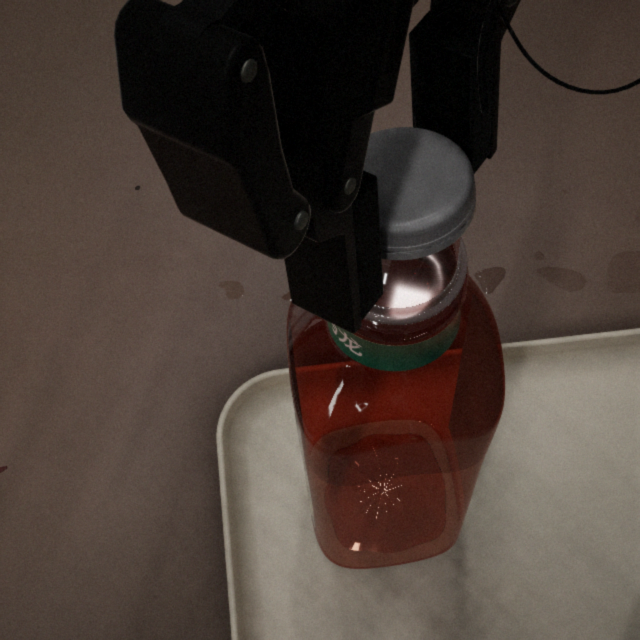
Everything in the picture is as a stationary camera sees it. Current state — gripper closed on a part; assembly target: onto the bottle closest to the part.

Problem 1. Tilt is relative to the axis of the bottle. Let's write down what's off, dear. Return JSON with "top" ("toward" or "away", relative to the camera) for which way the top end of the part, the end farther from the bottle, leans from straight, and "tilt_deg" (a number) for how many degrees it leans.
{"top": "away", "tilt_deg": 10}
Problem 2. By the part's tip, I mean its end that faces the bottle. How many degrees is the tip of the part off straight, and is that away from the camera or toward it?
10°, toward the camera
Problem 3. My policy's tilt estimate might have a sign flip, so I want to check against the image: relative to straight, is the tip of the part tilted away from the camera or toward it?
The tip is tilted toward the camera.
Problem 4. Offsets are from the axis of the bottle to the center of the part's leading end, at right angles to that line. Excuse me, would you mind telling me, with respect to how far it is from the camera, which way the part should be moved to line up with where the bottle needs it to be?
Nearer the camera
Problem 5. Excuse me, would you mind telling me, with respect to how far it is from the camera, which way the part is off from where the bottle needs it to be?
Too far from the camera
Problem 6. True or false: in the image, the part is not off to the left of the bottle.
True
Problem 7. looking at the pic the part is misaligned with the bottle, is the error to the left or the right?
to the right
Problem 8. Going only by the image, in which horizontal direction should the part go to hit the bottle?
Leftward
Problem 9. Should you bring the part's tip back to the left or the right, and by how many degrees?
The left, 5°
